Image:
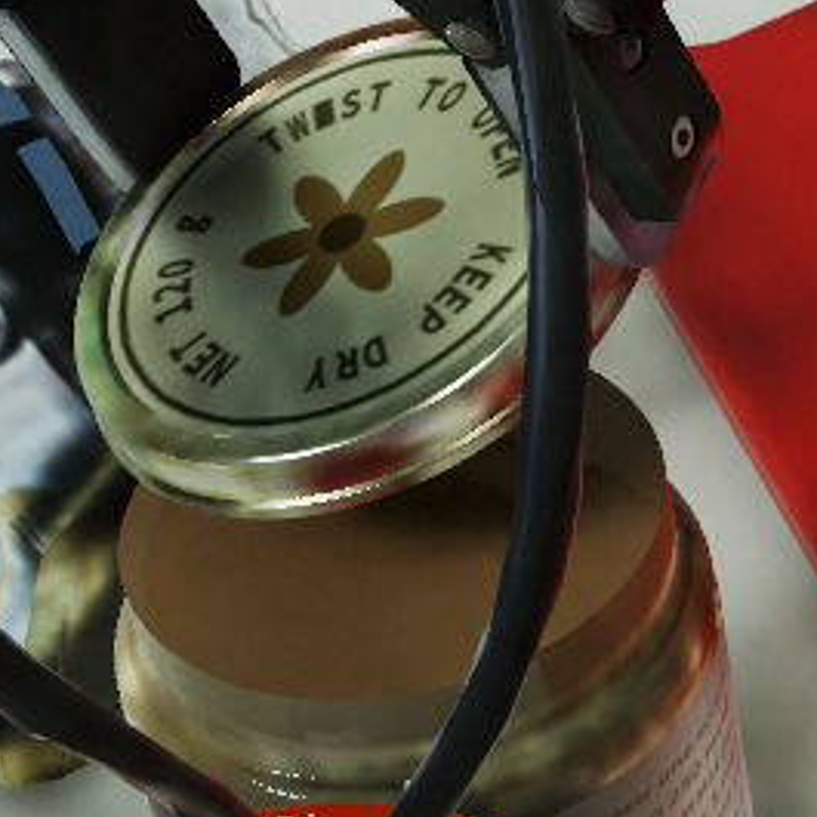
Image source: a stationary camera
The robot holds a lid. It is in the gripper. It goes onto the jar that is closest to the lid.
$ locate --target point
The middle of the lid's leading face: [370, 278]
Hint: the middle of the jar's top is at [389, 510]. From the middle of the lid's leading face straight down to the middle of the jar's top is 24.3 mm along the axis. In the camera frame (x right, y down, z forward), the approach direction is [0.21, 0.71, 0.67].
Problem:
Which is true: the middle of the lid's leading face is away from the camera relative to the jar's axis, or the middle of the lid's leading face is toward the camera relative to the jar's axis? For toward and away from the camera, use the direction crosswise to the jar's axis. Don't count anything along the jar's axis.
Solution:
away
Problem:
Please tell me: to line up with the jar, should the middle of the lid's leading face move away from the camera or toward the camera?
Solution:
toward
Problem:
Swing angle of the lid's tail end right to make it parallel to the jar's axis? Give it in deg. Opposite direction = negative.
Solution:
15.7
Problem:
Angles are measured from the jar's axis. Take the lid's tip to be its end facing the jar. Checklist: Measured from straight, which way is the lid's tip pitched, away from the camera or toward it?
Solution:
The tip is pitched 4.1° away from the camera.
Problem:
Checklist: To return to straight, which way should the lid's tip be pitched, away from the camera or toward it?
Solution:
The tip should be pitched 4.1° toward the camera.
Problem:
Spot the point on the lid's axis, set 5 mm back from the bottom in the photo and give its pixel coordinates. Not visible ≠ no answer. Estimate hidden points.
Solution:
[353, 250]
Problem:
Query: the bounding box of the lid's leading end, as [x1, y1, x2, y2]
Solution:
[96, 51, 661, 521]
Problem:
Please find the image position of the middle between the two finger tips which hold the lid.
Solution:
[441, 201]
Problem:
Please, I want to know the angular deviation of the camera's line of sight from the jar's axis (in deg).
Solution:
50.6 degrees
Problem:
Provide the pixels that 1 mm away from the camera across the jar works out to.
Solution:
5.3
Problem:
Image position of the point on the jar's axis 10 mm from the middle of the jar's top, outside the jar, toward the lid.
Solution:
[375, 447]
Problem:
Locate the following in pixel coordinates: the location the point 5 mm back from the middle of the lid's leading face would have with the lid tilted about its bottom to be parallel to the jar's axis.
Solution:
[363, 245]
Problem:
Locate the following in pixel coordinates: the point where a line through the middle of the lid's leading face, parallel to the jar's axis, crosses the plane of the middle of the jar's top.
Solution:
[403, 435]
